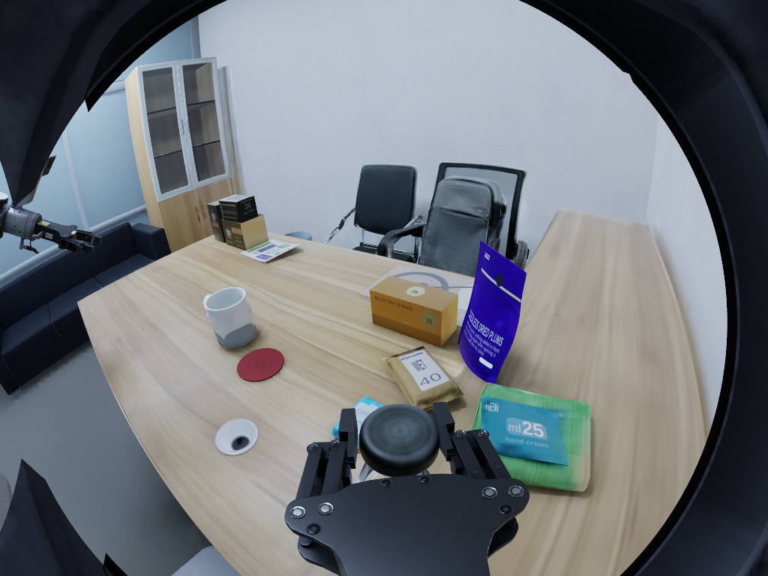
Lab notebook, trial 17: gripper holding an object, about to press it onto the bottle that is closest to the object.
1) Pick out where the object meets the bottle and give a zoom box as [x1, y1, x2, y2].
[320, 390, 450, 520]
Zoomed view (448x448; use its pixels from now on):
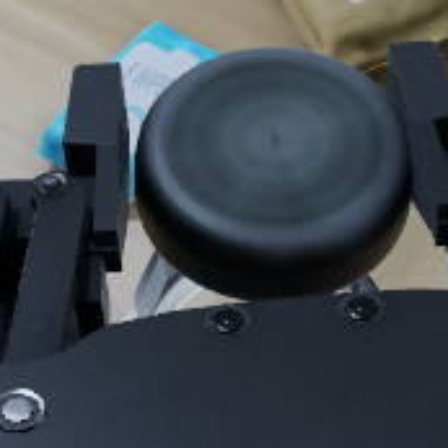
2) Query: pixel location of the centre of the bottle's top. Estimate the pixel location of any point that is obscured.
[247, 299]
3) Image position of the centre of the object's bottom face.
[273, 189]
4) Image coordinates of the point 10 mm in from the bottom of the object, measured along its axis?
[275, 151]
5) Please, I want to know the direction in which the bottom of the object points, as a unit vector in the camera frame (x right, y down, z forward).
[-0.01, 0.88, 0.48]
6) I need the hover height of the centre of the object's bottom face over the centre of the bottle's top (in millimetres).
16 mm
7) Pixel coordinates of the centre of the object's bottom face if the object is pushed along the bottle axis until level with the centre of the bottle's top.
[276, 242]
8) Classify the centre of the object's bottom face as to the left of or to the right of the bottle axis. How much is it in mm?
right, 5 mm
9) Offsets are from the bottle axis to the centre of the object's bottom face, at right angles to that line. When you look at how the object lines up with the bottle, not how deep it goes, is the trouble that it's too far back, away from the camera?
Yes
